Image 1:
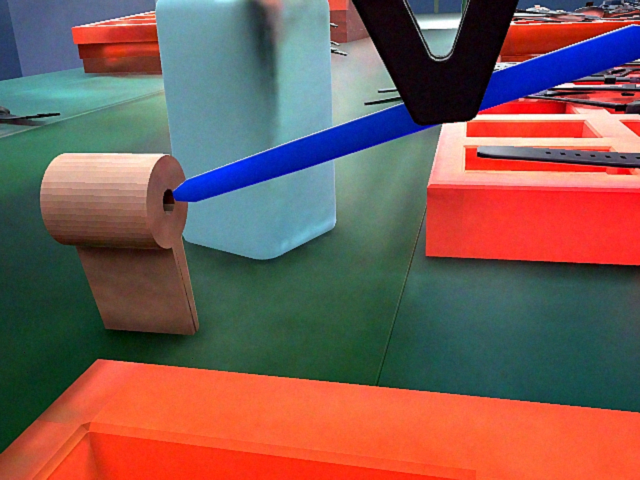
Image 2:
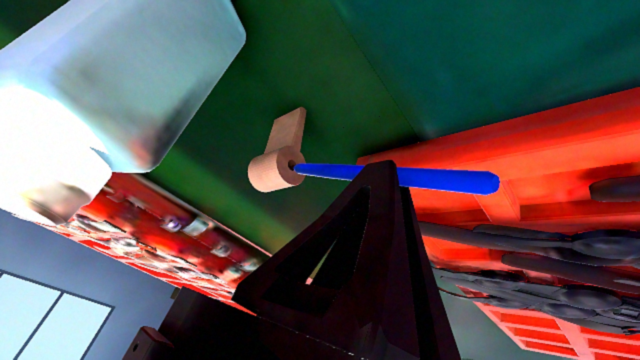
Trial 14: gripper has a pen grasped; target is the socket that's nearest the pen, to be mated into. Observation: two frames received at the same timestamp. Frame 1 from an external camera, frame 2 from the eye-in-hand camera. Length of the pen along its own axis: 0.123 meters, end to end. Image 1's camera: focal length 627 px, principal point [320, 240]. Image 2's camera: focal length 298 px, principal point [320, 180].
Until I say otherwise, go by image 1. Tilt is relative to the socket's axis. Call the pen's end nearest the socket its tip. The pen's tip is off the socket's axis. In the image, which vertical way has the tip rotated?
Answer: Down
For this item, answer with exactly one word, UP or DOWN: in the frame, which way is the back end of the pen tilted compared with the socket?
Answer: UP
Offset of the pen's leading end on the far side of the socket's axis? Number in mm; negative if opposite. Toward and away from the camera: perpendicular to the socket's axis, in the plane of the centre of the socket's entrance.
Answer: -2.1
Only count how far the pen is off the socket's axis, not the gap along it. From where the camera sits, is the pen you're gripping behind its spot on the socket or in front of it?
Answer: In front
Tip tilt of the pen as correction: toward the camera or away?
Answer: As correction, the tip should be tilted 4° toward the camera.
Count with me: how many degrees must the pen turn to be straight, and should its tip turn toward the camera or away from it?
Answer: 4 degrees, toward the camera.
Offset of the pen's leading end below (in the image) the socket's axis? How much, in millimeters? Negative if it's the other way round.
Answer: -1.7
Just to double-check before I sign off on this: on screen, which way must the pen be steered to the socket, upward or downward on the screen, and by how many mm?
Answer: Downward, 1.7 mm
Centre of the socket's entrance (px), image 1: [168, 201]
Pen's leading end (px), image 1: [175, 195]
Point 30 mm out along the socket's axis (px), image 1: [270, 204]
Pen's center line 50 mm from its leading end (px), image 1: [343, 139]
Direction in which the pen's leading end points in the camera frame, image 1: [-0.92, 0.27, 0.27]
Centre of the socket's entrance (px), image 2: [292, 165]
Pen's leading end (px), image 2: [295, 168]
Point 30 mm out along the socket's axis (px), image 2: [325, 154]
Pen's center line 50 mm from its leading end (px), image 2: [345, 172]
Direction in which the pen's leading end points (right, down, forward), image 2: [-0.58, -0.07, 0.81]
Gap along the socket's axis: 3.1 mm
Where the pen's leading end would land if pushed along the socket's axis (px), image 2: [292, 169]
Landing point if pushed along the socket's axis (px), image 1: [165, 195]
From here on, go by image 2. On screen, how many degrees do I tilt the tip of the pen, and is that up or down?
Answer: 10°, down
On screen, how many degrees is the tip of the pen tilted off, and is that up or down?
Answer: 10°, up
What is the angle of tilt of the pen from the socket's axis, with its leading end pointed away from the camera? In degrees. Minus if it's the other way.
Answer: 15
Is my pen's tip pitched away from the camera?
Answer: Yes.
